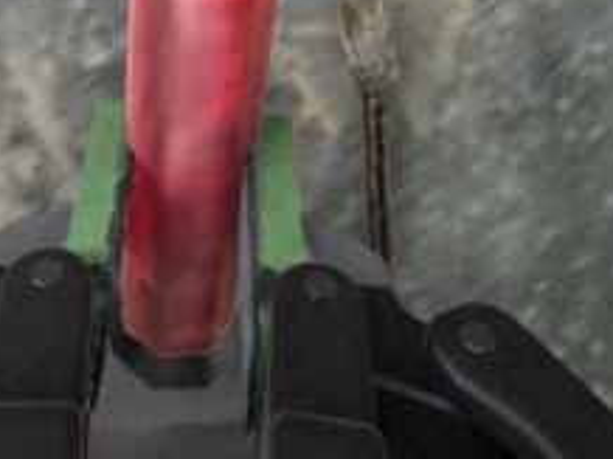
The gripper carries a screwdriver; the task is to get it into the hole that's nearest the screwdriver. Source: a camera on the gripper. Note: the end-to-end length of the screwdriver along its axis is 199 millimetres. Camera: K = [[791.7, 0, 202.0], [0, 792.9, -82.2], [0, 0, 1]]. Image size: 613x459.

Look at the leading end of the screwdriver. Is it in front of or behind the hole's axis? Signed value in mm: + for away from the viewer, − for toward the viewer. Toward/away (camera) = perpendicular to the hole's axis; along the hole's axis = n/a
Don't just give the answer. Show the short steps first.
Leading end at (177, 310), hole at (172, 325)
Gap along the axis ≈ 20.2 mm
Pushed straight in, it lands at (161, 368)
Its miss has a component of 44.4 px toward the viewer
Scale that way ≈ 4.33 px/mm
Offset = 44.4 / 4.33 = 10.3 mm
Answer: -10.3
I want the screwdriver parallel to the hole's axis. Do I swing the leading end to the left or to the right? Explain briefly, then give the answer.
Leading end at (177, 310)
50 mm back along its center line: (190, 115)
If it were straight, that would be at (229, 132)
The difference has a component of 42.1 px to the left
At about 5.81 px/mm, that's 42.1 / 5.81 = 7.2 mm
Its back end leans asin(7.2 / 50) = 8° that way, so its leading end points to the right
Answer: Left
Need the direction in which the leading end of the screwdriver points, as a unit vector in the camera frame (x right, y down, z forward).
[-0.06, 0.90, 0.44]
